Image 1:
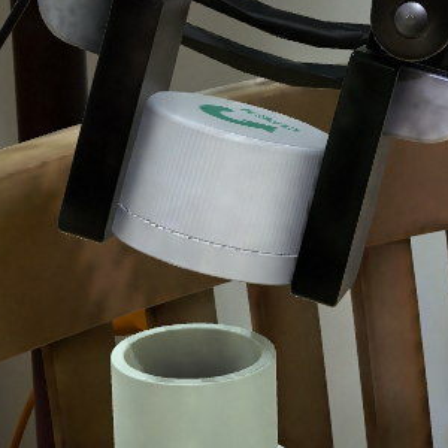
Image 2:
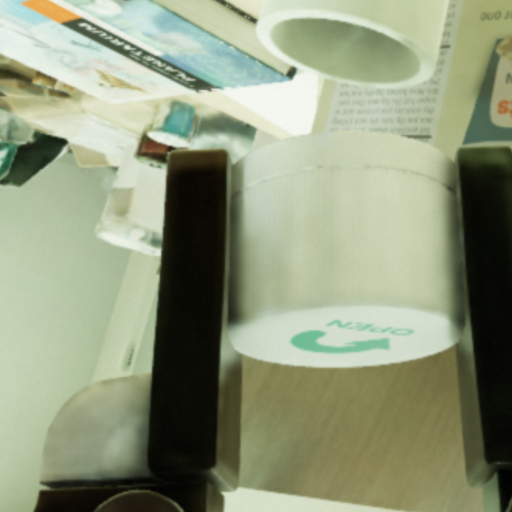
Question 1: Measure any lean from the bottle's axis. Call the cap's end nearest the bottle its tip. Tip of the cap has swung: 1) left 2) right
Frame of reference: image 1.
1

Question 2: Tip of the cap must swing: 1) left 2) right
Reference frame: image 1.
2

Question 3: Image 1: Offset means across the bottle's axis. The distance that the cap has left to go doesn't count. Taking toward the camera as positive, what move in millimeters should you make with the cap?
-3.0 mm

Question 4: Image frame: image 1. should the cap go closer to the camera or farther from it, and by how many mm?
farther from the camera, 3.0 mm

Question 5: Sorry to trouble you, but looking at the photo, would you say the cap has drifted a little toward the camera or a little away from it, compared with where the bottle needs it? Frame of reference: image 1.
toward

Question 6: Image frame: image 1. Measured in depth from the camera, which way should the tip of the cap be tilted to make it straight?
Away from the camera

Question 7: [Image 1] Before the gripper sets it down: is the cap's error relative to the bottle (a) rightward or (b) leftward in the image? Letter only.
a

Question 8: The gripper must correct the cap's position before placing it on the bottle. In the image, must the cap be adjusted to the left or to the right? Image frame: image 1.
To the left
